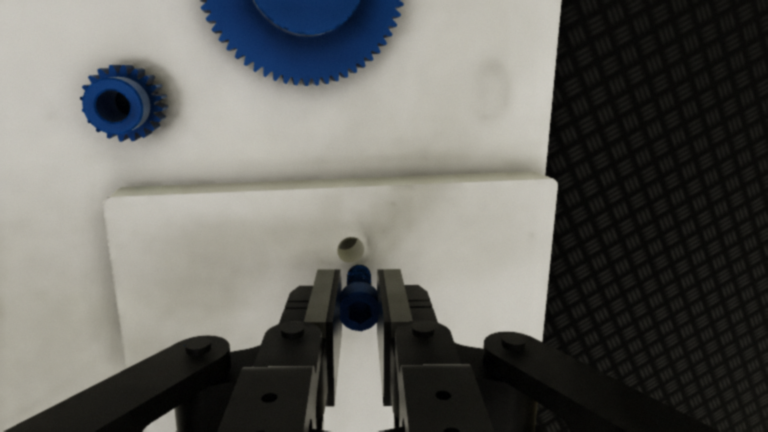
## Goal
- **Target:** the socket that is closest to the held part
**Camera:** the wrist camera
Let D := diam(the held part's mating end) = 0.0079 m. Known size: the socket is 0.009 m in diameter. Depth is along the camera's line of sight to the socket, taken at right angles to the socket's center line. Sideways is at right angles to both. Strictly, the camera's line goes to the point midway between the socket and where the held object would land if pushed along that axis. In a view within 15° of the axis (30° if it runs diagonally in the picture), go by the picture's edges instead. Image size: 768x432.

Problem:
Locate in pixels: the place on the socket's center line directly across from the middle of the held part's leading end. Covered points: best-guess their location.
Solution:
[352, 253]

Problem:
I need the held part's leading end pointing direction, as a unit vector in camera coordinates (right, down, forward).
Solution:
[-0.05, -0.27, 0.96]

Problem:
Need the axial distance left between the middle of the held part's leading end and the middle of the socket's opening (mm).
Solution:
4 mm

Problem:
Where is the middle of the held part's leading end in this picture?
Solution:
[359, 275]

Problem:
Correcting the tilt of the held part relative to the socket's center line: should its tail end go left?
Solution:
no

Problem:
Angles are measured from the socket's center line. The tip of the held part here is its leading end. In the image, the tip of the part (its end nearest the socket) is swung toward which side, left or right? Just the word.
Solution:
right

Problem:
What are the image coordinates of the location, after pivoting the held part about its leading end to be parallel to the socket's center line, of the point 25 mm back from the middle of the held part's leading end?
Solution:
[373, 307]

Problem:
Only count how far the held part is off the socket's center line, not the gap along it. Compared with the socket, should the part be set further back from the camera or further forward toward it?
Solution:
Further forward

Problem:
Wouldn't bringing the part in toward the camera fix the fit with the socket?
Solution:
Yes

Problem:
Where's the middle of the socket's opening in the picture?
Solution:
[350, 250]

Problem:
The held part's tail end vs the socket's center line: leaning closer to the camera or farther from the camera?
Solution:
closer

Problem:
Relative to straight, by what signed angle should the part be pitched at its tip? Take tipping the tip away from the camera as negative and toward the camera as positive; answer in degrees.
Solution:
+4°

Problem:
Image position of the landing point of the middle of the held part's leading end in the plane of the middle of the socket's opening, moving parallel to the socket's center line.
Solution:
[357, 270]

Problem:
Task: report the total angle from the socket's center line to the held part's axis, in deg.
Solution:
10°
